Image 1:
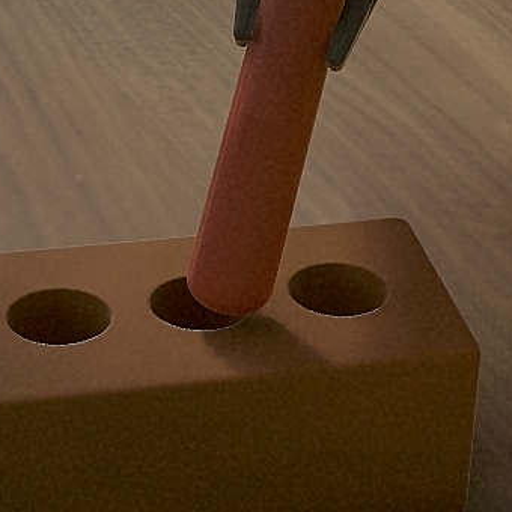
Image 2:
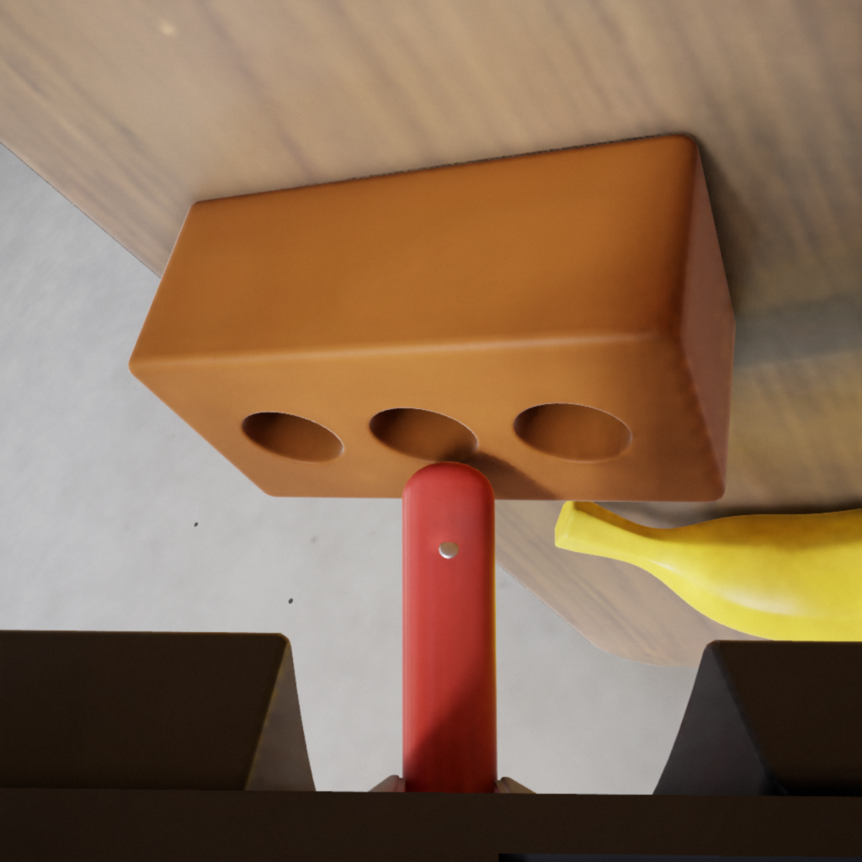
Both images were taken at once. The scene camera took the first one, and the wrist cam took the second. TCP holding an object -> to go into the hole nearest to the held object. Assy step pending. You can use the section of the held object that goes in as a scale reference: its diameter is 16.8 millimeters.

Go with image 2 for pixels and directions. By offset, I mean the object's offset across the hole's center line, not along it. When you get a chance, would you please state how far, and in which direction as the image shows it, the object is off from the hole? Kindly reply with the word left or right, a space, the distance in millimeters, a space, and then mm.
right 5.6 mm
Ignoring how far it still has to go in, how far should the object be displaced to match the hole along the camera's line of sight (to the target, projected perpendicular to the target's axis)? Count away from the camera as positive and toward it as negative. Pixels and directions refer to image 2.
-4.4 mm
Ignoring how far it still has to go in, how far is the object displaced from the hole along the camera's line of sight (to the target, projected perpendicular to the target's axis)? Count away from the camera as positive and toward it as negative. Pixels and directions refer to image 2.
+4.4 mm
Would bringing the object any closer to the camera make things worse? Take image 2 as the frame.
No
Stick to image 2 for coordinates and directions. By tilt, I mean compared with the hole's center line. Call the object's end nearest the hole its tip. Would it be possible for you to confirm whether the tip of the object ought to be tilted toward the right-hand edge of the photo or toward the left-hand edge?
It ought to be tilted toward the right-hand edge.
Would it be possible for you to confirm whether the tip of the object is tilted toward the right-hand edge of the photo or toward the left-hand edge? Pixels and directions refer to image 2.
It is tilted toward the left-hand edge.
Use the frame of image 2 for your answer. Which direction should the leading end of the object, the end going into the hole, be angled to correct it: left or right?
right
